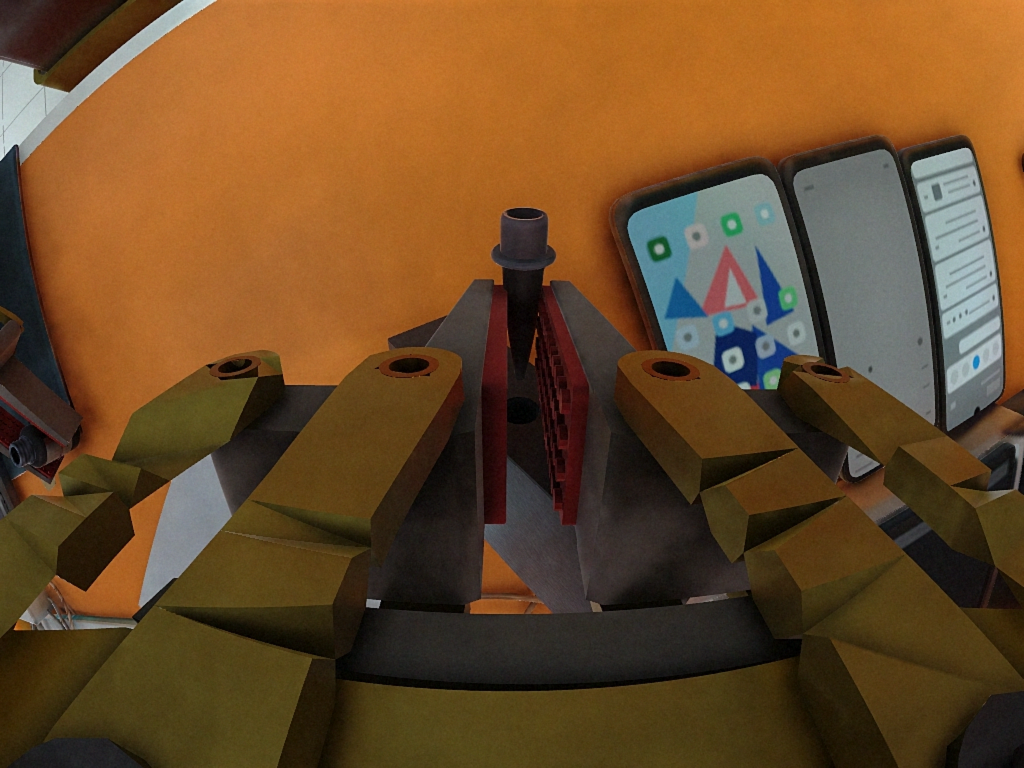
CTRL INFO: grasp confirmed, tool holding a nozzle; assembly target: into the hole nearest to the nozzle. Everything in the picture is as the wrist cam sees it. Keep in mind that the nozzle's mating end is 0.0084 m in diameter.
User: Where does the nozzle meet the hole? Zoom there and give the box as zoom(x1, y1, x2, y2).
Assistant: zoom(430, 260, 640, 470)
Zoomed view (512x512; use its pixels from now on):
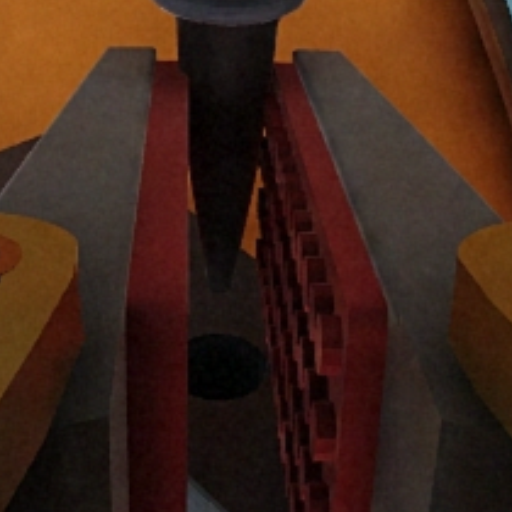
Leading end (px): (219, 288)
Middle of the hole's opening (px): (218, 366)
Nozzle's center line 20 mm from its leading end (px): (224, 114)
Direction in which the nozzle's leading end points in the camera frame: [-0.01, 0.79, 0.62]
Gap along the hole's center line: 5.6 mm
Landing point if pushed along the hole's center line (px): (218, 330)
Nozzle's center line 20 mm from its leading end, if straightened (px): (224, 116)

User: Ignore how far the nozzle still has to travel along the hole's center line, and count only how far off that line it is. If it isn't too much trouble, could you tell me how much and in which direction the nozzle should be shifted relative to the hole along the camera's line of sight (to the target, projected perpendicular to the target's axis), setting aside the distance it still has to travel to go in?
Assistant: 5.5 mm toward the camera

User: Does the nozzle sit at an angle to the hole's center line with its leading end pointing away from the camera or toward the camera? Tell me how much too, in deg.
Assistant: 1° toward
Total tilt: 1°
